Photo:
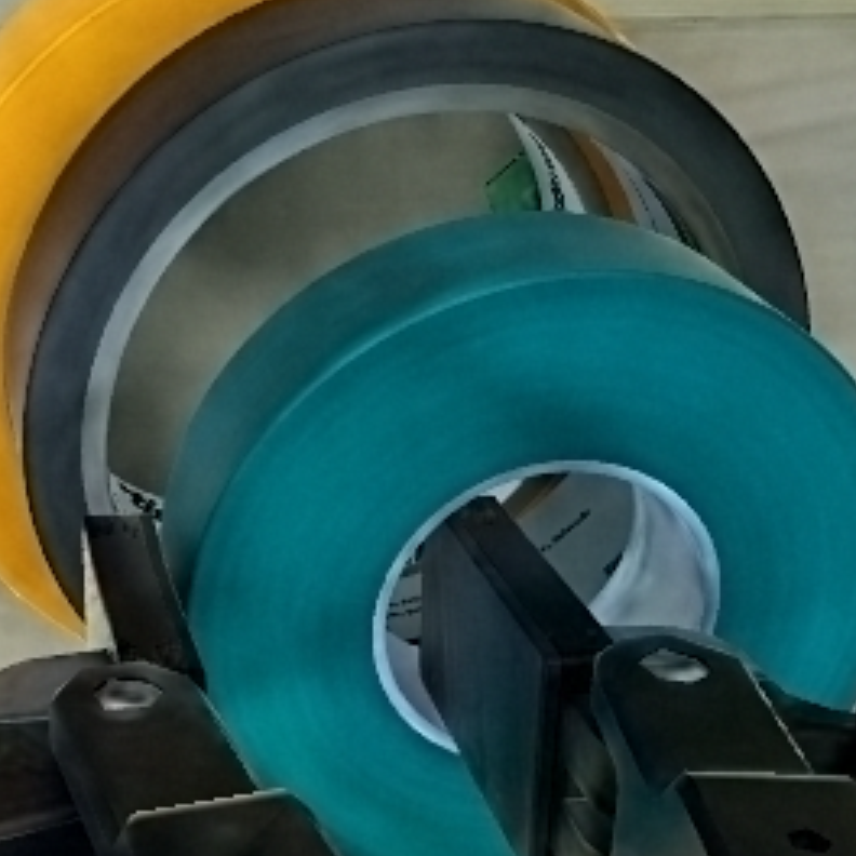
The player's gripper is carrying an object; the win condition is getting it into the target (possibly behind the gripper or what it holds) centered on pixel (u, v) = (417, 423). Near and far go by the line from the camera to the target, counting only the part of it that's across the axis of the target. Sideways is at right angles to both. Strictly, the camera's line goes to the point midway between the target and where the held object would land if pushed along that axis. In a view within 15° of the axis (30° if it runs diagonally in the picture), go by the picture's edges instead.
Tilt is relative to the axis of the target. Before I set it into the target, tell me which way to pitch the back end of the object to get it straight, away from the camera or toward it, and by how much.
Away from the camera by 4.4°

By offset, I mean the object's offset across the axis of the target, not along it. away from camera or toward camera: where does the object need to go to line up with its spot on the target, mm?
toward camera, 5 mm
